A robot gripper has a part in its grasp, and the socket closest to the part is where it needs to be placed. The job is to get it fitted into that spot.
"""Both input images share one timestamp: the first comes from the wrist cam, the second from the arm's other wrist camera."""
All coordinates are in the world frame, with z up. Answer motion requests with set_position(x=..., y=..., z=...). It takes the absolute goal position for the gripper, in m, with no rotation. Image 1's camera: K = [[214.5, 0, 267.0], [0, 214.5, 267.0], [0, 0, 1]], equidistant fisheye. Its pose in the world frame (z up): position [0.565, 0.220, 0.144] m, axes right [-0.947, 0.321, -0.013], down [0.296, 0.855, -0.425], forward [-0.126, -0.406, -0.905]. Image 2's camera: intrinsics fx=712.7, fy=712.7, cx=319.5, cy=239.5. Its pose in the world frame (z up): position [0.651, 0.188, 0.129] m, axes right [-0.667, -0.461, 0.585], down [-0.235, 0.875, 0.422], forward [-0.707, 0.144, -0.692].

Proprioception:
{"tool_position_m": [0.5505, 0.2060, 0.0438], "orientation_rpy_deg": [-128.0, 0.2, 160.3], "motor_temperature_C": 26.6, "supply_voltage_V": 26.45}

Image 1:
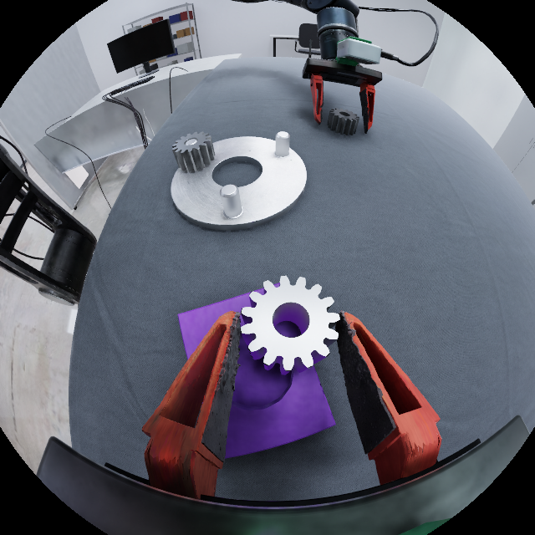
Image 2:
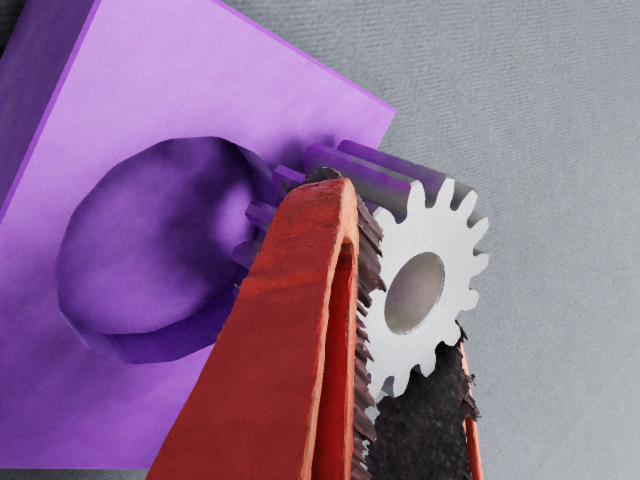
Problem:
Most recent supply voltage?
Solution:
26.45 V
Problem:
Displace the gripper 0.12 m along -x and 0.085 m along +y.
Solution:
set_position(x=0.4305, y=0.2910, z=0.0438)
